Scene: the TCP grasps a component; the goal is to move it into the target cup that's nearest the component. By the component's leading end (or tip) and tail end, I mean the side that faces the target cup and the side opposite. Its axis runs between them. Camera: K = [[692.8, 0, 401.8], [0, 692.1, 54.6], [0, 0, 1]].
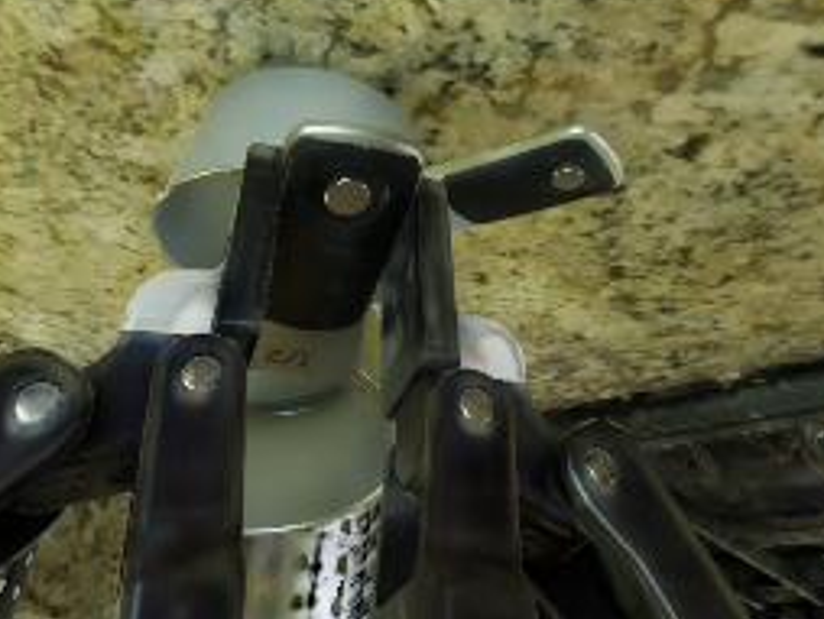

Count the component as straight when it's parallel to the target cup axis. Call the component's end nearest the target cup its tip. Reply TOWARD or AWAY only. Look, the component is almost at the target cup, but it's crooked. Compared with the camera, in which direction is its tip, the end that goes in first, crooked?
AWAY

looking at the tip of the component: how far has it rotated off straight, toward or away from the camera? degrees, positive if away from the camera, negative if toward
+15°

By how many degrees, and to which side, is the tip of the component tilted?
6° to the left

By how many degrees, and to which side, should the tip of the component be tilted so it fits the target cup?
6° to the right

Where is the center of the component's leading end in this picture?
(267,340)

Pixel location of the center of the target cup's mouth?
(287,251)

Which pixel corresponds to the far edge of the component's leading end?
(255,409)

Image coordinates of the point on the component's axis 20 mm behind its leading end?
(261,405)

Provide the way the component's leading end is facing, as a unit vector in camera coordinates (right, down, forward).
[-0.08, -0.51, 0.86]

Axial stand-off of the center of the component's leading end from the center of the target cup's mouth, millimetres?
28.1 mm

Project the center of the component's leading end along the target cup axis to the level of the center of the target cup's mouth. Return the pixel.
(287,252)
